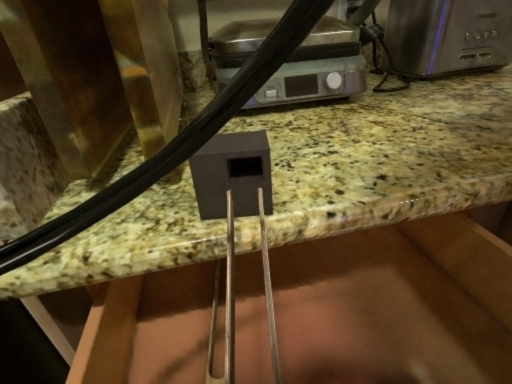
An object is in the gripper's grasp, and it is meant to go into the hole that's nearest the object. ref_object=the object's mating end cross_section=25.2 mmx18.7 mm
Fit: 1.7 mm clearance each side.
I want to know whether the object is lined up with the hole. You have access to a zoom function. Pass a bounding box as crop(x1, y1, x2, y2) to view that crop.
crop(140, 100, 370, 330)
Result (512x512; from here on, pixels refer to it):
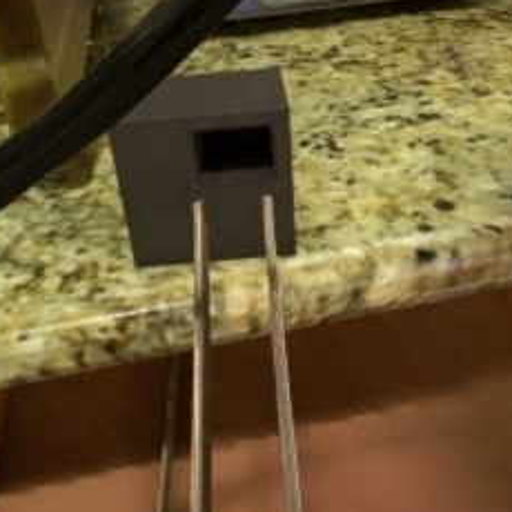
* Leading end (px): x=234, y=215
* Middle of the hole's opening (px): x=234, y=156
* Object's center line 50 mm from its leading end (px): x=240, y=346
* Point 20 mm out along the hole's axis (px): x=235, y=182
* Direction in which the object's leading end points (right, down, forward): [-0.06, -0.70, 0.71]
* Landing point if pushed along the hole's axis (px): x=233, y=171
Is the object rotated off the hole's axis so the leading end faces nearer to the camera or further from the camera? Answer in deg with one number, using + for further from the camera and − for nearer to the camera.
-14
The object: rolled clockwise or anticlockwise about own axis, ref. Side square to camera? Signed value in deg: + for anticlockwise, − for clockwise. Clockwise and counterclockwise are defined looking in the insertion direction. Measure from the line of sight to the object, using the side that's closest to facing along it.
+3
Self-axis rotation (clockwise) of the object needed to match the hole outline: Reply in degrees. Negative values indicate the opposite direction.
0
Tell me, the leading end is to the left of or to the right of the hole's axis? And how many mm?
Left, 0.9 mm
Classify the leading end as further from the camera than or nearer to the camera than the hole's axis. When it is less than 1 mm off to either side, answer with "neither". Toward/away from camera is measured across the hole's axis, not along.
Further
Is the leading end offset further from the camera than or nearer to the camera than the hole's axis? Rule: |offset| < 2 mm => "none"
Further
